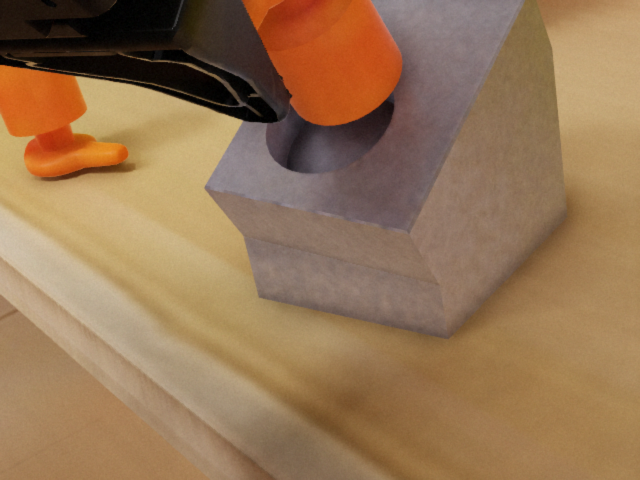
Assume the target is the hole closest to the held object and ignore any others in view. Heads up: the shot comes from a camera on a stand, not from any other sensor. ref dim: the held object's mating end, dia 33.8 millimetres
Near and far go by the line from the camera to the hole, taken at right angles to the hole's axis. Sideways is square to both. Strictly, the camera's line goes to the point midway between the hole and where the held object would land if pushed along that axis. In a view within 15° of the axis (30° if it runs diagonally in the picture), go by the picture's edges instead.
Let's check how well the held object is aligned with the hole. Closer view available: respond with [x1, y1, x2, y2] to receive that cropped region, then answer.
[170, 0, 470, 300]
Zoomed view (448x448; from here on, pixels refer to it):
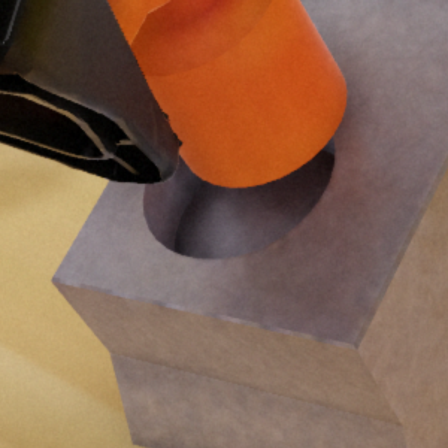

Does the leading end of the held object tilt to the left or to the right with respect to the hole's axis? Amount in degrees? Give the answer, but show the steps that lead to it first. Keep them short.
Leading end at [261, 115]
30 mm back along its center line: [197, 3]
If it were straight, that would be at [197, 2]
The difference has a component of 0.3 px to the left
At about 5.9 px/mm, that's 0.3 / 5.9 = 0.1 mm
Its rear end leans asin(0.1 / 30) = 0° that way
Answer: 0°

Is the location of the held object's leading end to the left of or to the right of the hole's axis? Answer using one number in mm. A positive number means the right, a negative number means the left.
9.5

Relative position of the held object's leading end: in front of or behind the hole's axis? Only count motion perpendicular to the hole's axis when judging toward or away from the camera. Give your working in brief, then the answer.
Leading end at [261, 115], hole at [237, 175]
Gap along the axis ≈ 0.3 mm
Pushed straight in, it lands at [262, 116]
Its miss has a component of 37.4 px away from the viewer
Scale that way ≈ 3.8 px/mm
Offset = 37.4 / 3.8 = 9.8 mm
Answer: behind

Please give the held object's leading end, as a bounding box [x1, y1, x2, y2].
[179, 47, 347, 187]

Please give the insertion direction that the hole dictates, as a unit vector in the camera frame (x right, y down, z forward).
[0.38, 0.53, 0.76]

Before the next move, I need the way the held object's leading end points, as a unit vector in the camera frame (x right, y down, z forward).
[0.38, 0.52, 0.76]

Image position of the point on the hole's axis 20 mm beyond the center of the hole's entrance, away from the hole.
[193, 104]

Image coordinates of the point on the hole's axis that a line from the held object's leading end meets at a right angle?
[236, 174]
